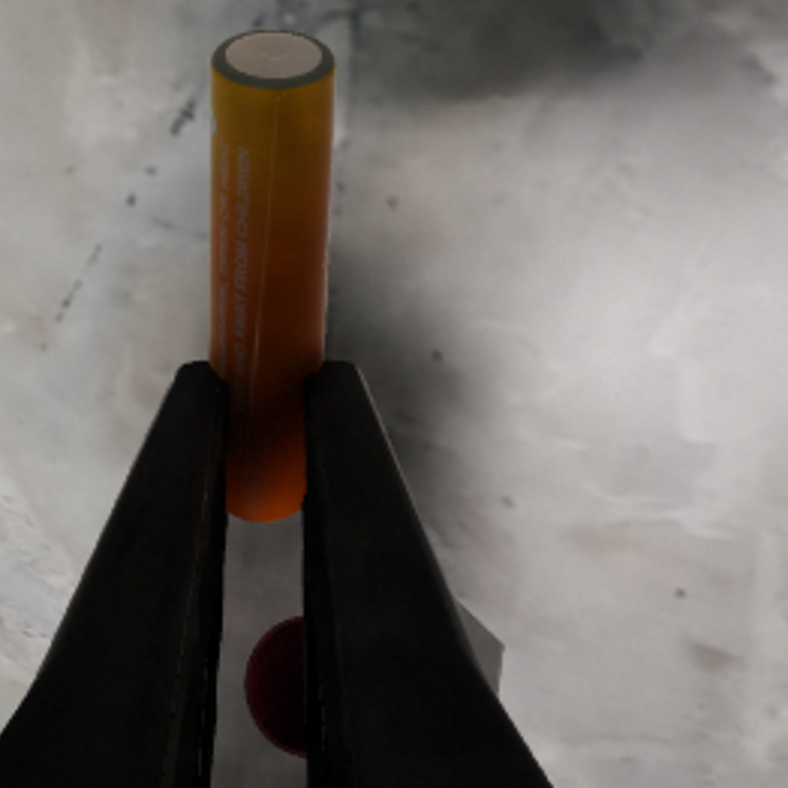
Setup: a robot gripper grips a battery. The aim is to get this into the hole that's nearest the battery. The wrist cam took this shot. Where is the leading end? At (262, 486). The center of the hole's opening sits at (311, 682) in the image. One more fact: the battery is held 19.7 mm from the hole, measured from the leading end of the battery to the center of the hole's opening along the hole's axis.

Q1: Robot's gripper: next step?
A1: Move the battery 0.0053 m right and 0.0032 m towards the camera. Then slide it straight in.
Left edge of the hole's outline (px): (249, 679)
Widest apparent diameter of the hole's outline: 133 px
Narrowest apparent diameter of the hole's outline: 123 px
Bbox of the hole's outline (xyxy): [249, 620, 373, 752]
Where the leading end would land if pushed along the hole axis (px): (257, 644)
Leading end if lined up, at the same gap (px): (320, 520)
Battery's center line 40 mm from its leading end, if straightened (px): (275, 101)
